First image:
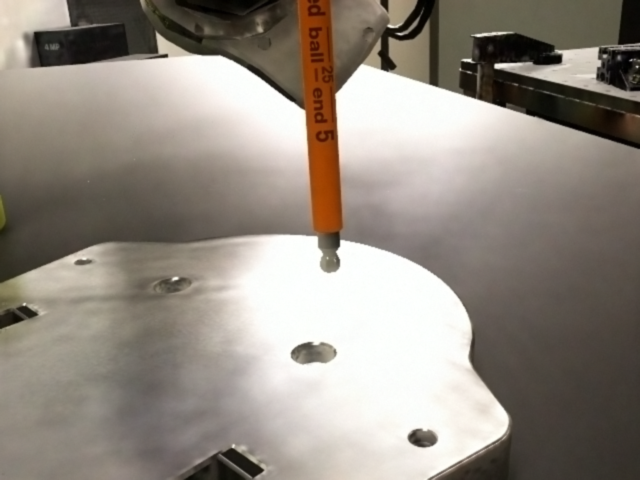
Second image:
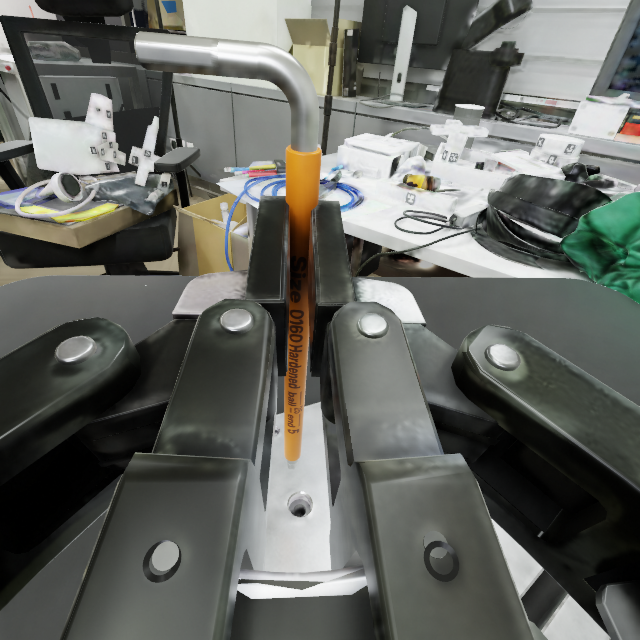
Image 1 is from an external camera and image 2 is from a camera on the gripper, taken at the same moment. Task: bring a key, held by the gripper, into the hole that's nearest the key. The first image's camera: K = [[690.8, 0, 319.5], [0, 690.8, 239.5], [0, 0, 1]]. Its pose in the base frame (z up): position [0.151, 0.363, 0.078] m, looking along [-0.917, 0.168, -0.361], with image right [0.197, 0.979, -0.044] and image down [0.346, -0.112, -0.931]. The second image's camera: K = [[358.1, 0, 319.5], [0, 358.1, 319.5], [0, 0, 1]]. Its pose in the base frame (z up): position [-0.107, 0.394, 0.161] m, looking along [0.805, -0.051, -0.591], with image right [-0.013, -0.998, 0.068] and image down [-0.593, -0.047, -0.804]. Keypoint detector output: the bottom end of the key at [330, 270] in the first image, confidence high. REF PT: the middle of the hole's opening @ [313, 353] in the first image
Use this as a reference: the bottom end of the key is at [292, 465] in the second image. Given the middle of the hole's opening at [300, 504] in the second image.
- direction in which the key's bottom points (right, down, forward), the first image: [0.06, 0.96, 0.28]
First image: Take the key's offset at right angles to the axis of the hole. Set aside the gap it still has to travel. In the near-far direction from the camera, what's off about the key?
It's too near the camera.
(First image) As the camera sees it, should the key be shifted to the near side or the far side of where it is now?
the far side
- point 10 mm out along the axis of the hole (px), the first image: [311, 321]
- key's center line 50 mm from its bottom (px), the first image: [319, 75]
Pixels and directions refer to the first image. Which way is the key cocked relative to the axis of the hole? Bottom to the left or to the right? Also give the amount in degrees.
right, 1°
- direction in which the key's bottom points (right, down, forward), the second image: [-0.07, 0.75, 0.66]
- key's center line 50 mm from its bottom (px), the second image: [294, 402]
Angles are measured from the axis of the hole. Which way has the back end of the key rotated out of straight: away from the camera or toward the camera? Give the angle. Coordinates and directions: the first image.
Away from the camera, 5°
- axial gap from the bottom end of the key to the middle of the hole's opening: 26.7 mm
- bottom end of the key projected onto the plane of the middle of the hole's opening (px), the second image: [290, 494]
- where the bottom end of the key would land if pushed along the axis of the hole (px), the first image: [334, 359]
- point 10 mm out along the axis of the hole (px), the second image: [300, 493]
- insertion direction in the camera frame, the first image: [0.04, 0.93, 0.36]
